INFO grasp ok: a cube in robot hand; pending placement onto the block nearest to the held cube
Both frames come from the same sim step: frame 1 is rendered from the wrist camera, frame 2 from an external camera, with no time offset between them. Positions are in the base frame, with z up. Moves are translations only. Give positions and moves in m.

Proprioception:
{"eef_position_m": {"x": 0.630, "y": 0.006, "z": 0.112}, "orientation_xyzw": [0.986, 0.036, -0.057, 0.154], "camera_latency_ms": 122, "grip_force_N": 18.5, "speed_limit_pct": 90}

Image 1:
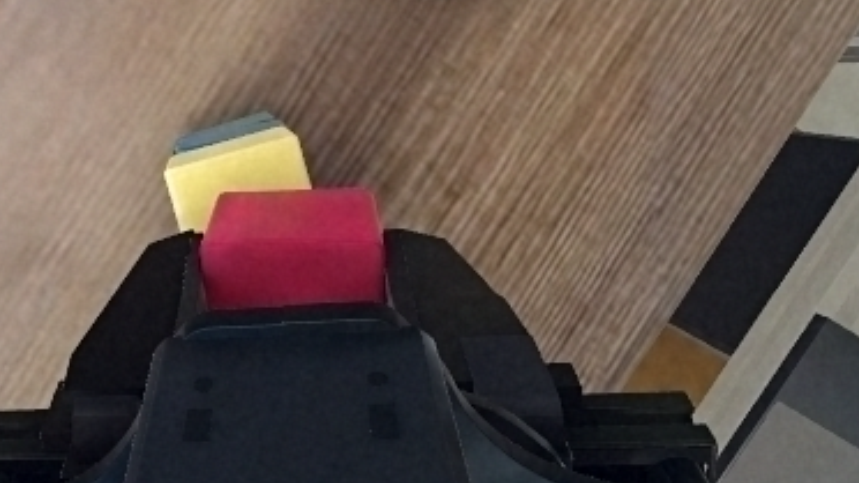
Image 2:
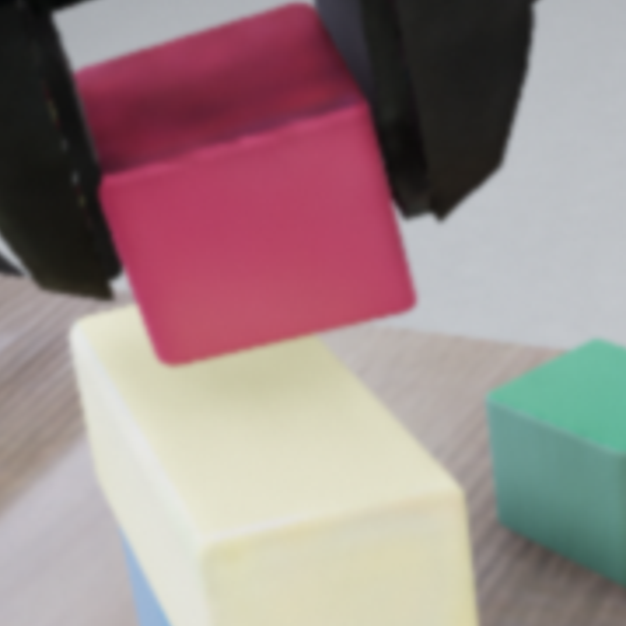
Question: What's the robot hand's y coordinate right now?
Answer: 0.006 m
